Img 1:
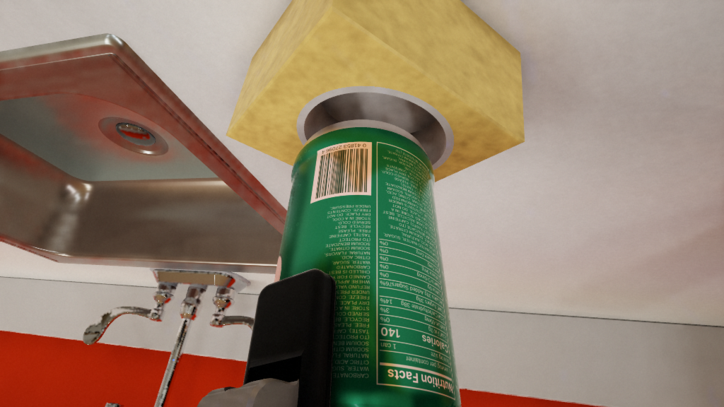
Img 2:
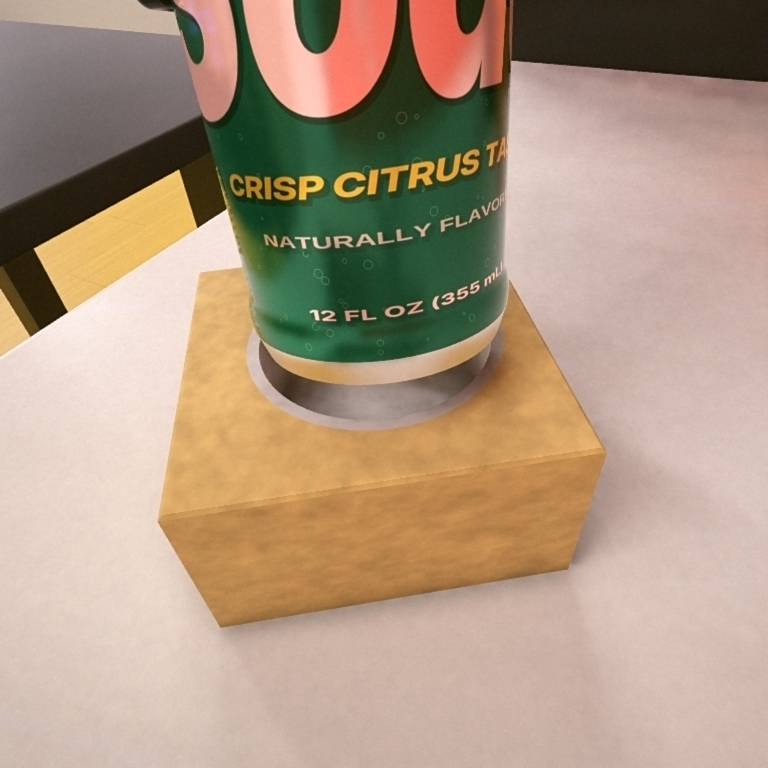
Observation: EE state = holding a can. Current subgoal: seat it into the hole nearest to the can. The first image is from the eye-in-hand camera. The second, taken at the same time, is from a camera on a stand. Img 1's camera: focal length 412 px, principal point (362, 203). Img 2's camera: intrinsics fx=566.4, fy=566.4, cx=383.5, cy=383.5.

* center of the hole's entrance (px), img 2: (374, 335)
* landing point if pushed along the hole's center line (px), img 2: (384, 353)
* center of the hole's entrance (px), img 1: (374, 141)
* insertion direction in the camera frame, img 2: [0.06, 0.72, 0.69]
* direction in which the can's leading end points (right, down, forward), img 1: [0.03, -0.80, 0.60]
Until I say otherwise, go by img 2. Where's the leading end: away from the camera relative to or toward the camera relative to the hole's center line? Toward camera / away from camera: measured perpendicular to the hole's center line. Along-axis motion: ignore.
toward
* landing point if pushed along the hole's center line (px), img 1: (366, 149)
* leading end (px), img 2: (382, 324)
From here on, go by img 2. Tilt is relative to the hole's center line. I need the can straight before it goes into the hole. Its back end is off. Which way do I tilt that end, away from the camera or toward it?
Toward the camera.
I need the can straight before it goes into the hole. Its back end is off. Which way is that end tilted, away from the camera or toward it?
Away from the camera.
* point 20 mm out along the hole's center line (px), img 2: (367, 263)
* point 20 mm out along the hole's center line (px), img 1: (367, 185)
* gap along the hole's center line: 8 mm
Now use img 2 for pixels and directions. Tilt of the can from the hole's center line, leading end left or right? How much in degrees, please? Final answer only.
right, 2°
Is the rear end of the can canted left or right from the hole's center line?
left
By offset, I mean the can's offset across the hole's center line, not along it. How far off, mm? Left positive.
-2 mm
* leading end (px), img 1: (363, 167)
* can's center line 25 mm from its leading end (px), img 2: (369, 211)
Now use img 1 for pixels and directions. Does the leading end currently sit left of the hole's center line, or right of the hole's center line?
left
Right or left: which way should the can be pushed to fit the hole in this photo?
It should be pushed to the right.
